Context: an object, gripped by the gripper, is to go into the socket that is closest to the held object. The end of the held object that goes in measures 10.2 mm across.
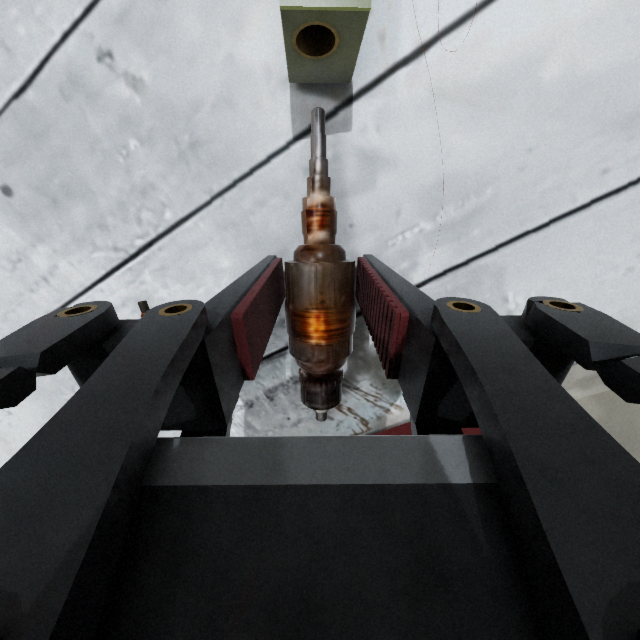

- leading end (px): (318, 110)
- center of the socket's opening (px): (315, 41)
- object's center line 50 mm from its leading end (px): (319, 240)
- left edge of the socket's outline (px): (295, 42)
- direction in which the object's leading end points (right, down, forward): [-0.01, -0.96, -0.30]
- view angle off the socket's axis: 58.8 deg
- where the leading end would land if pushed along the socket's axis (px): (317, 55)

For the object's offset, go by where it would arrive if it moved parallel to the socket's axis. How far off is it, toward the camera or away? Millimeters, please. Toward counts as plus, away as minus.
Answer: -7 mm

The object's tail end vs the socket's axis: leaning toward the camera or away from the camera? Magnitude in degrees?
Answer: toward, 1.1 deg

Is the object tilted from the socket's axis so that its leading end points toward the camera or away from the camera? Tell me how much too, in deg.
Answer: away, 1.1 deg

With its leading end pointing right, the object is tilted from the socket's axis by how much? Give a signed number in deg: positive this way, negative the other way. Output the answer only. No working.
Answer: 0.5
